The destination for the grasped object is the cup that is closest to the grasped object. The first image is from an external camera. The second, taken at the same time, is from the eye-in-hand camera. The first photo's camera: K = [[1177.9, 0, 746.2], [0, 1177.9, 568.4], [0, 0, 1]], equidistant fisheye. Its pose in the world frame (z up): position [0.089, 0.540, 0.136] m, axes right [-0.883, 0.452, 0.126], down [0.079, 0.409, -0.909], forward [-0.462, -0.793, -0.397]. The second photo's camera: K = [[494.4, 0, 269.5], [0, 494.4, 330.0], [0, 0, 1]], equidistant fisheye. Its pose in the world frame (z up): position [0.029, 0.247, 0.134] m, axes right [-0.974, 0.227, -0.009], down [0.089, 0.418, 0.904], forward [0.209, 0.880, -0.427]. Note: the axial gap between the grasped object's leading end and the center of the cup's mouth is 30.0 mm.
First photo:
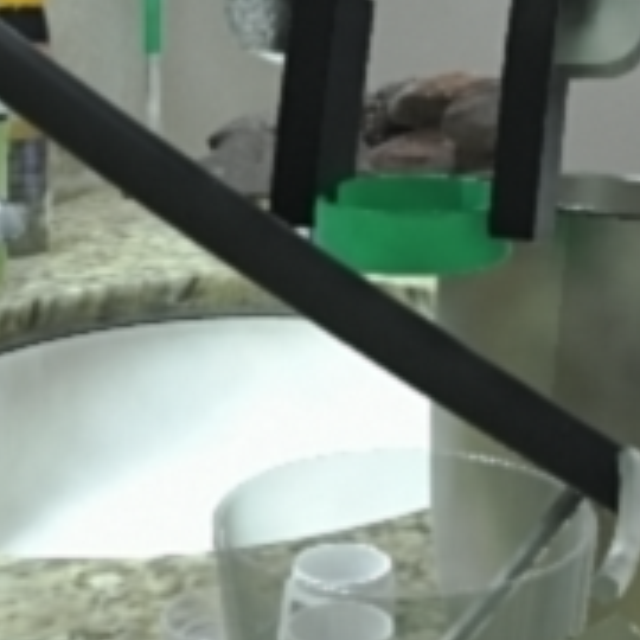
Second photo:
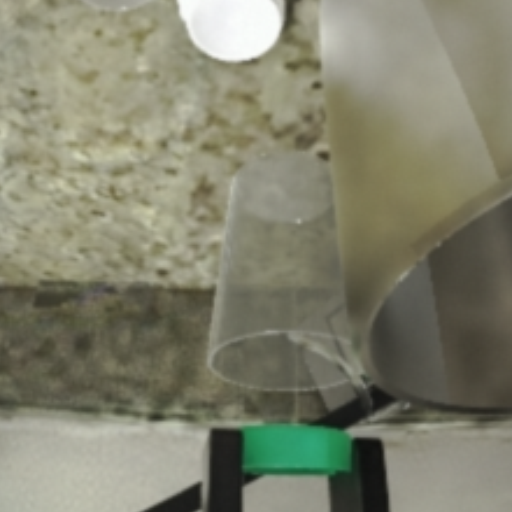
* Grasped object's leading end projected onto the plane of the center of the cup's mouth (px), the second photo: (289, 323)
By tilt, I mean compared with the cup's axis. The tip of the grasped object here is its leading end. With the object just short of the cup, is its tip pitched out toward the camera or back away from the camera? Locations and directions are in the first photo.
Back away from the camera
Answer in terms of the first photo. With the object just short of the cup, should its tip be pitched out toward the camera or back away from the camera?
Out toward the camera
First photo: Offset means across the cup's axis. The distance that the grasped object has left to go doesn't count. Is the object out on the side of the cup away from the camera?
Yes
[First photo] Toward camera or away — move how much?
31.0 mm toward the camera.
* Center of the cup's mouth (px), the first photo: (404, 510)
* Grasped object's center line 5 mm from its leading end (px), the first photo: (413, 220)
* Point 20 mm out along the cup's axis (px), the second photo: (288, 425)
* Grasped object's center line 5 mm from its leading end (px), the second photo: (289, 454)
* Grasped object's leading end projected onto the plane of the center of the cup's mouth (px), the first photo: (404, 438)
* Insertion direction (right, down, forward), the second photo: [0.01, -0.90, 0.43]
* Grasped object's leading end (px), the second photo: (289, 433)
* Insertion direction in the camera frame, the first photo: [-0.13, 0.91, 0.40]
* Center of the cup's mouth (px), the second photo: (288, 365)
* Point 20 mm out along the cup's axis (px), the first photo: (408, 367)
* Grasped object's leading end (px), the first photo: (412, 252)
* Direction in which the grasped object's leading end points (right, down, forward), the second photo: [0.04, -0.94, 0.35]
